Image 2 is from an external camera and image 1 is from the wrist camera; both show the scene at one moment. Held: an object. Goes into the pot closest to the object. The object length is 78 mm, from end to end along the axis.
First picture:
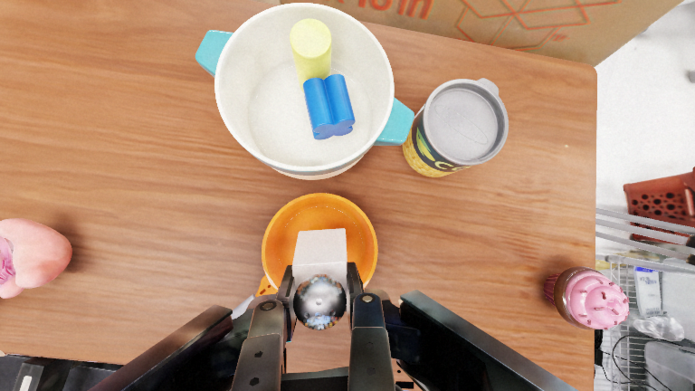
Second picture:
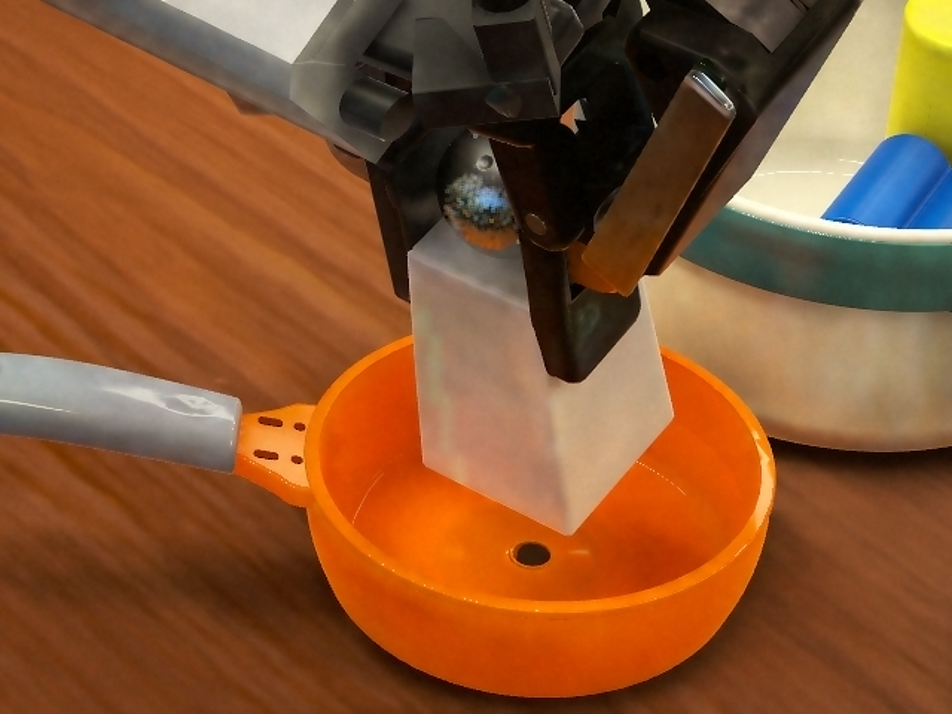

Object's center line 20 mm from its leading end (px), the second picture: (538, 370)
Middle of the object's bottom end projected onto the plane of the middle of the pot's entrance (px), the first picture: (323, 250)

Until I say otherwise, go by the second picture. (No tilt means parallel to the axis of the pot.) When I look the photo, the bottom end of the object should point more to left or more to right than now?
left

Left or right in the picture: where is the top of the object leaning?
Left
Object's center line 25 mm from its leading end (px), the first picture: (322, 265)
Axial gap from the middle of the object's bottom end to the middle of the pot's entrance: 4.7 mm
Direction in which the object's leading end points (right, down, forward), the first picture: [-0.07, -0.14, 0.99]
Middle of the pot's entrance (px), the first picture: (320, 250)
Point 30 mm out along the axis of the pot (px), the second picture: (550, 328)

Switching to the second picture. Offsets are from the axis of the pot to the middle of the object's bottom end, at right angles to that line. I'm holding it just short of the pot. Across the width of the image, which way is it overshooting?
To the right.
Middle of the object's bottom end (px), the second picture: (549, 442)
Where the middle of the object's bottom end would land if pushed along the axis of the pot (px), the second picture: (547, 462)

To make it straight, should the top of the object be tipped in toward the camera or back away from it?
It should be tipped 11 degrees back away from the camera.

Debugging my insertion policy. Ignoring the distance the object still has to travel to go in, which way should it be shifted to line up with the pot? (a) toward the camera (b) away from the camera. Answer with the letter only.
b
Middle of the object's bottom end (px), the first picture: (323, 251)
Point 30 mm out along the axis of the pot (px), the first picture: (319, 255)
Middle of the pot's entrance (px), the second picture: (540, 456)
